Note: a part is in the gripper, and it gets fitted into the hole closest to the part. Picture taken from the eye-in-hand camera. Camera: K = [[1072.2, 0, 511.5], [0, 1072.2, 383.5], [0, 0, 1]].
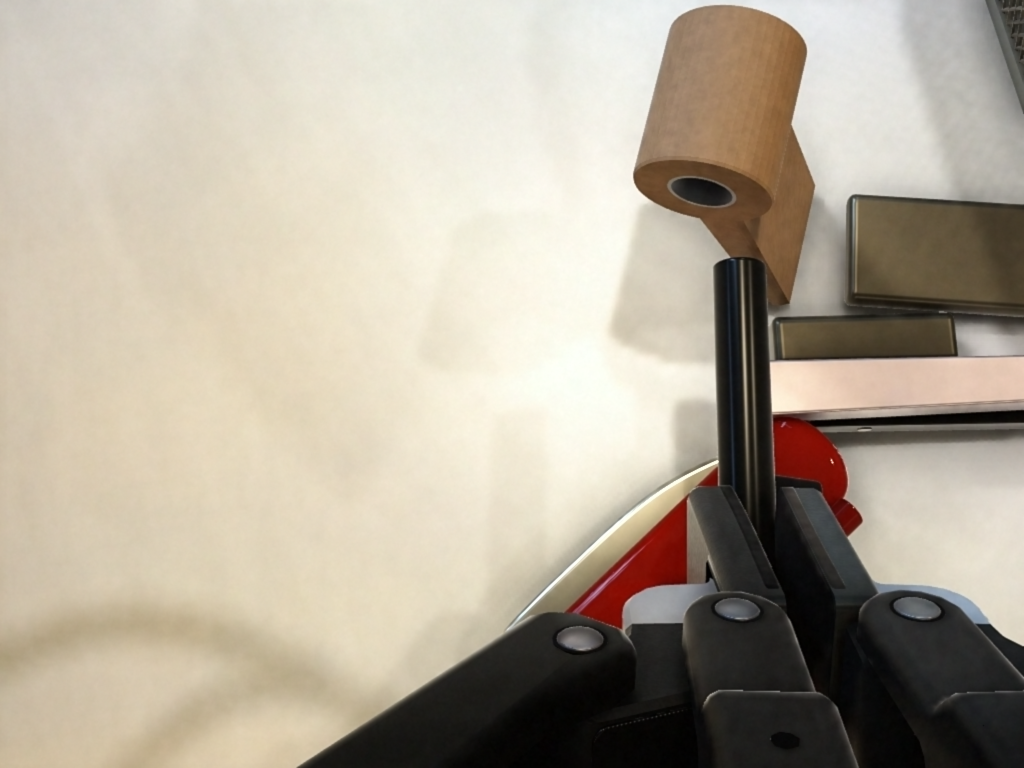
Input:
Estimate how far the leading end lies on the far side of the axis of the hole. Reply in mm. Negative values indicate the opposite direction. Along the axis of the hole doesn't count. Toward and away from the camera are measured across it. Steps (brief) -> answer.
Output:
Leading end at [739, 265], hole at [701, 192]
Gap along the axis ≈ 10.6 mm
Pushed straight in, it lands at [752, 206]
Its miss has a component of 3.9 px farther from the camera
Scale that way ≈ 2.38 px/mm
Offset = 3.9 / 2.38 = 1.6 mm
Final answer: 1.6
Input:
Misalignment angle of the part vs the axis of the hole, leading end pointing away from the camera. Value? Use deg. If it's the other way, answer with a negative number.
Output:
0
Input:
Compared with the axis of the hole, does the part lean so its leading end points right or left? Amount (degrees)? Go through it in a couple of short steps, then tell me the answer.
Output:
Leading end at [739, 265]
30 mm back along its center line: [745, 444]
If it were straight, that would be at [699, 439]
The difference has a component of 46.1 px right
At about 6.4 px/mm, that's 46.1 / 6.4 = 7.2 mm
Its rear end leans asin(7.2 / 30) = 14° that way, so its leading end points left
Final answer: 14° left
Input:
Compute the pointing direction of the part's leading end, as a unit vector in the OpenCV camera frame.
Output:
[0.02, -0.97, 0.23]
